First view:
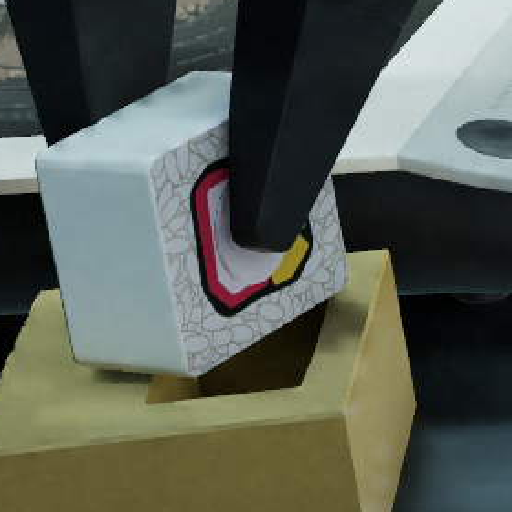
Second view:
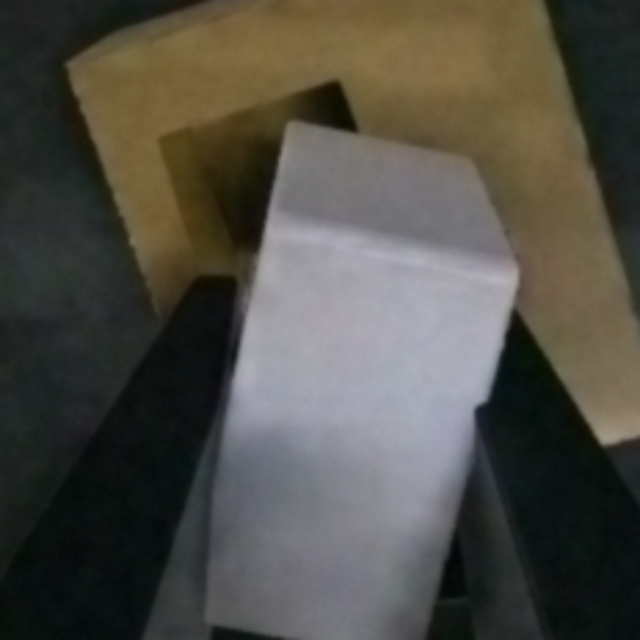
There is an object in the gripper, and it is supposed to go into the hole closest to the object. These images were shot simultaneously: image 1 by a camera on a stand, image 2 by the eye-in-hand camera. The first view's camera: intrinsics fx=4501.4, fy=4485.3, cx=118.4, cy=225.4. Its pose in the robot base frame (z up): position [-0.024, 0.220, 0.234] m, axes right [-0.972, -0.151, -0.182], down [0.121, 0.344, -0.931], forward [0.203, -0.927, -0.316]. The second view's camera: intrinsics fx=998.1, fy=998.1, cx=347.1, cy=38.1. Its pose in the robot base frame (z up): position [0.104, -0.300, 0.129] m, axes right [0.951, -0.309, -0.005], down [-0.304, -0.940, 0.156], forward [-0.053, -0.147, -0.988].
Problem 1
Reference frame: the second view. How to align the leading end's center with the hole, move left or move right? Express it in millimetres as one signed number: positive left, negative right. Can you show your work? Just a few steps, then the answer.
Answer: Leading end at [344, 291], hole at [301, 263]
Gap along the axis ≈ 1.3 mm
Pushed straight in, it lands at [345, 286]
Its miss has a component of 45.4 px right
Scale that way ≈ 9.05 px/mm
Offset = 45.4 / 9.05 = 5.0 mm
=> 5.0

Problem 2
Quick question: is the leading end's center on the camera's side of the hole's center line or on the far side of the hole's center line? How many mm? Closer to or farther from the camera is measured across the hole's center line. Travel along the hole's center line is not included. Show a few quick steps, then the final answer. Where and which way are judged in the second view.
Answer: The second view: leading end at [344, 291], hole at [301, 263]
The first view: leading end at [214, 327], hole at [240, 344]
Let g be the gap along the axis, d the offset away from the second view's camera, and s the offset to the right in the second view
s ≈ 5.0 mm
In the second view it looks 2.3 mm out along the axis: 0.37 g + 0.93 d - 0.06 s = 2.3
In the first view it looks 2.9 mm out along the axis: 0.94 g + 0.29 d + 0.19 s = 2.9
Solving: g = 1.4 mm, d = 2.2 mm
=> 2.2 mm to the far side

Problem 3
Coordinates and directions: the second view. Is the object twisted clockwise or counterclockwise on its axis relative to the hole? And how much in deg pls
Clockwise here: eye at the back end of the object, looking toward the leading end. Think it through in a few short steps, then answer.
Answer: Across its leading end, its midline runs from [255, 272] to [434, 309]
Matched to the hole, that would run from [258, 317] to [432, 264]
So it's rolled about 30° clockwise
=> 30 deg clockwise

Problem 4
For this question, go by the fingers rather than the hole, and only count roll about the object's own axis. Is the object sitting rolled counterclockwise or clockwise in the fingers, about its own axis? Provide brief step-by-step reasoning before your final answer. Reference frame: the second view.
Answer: Across its leading end, its midline runs from [255, 272] to [434, 309]
Square in the fingers, that would run from [253, 290] to [436, 291]
So it's rolled about 12° clockwise
=> clockwise
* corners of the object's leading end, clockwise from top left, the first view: [75, 370], [237, 275], [351, 285], [190, 382]
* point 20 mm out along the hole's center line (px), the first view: [214, 206]
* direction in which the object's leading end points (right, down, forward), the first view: [0.18, 0.94, 0.30]
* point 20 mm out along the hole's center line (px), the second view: [290, 347]
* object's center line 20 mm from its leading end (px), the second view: [345, 384]
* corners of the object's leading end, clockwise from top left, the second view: [288, 115], [472, 154], [397, 456], [223, 421]
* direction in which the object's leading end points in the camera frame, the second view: [-0.01, -0.17, 0.99]
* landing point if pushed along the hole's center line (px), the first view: [216, 336]
